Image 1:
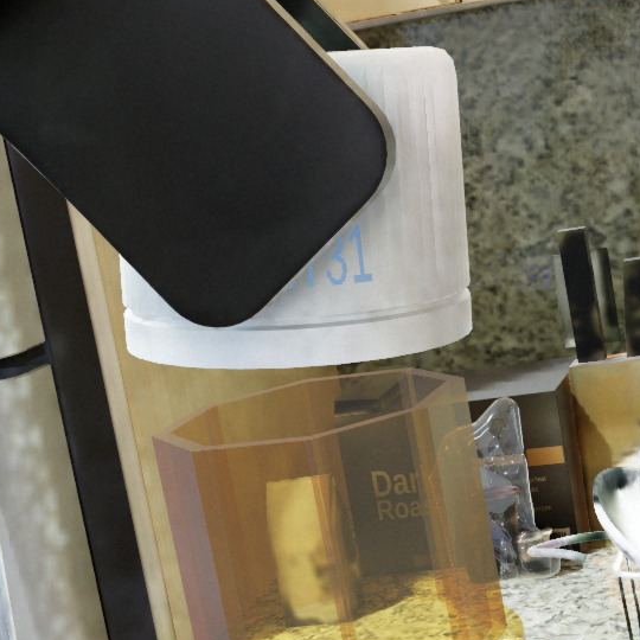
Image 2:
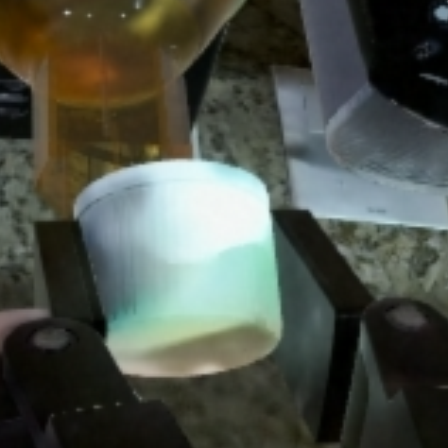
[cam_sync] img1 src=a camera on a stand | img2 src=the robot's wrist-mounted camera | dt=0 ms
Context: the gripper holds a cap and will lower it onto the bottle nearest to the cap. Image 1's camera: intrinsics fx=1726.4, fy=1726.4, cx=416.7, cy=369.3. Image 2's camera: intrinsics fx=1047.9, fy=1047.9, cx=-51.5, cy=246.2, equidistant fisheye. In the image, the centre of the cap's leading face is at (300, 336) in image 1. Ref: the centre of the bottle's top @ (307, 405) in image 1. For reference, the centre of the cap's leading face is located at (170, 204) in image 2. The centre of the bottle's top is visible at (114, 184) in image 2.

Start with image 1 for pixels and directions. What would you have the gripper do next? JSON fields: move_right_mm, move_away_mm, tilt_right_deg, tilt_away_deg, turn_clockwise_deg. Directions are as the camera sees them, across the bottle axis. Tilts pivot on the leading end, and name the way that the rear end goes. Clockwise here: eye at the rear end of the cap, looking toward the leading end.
{"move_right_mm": -0.4, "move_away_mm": -8.9, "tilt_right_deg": -6, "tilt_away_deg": 2, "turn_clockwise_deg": 0}
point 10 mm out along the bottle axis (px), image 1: (286, 290)
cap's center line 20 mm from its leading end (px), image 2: (177, 321)
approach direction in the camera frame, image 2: [0.03, -0.86, 0.51]
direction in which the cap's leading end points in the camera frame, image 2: [0.03, -0.91, 0.41]
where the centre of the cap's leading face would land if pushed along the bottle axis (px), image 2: (168, 180)
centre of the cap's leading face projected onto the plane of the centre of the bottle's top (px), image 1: (309, 387)
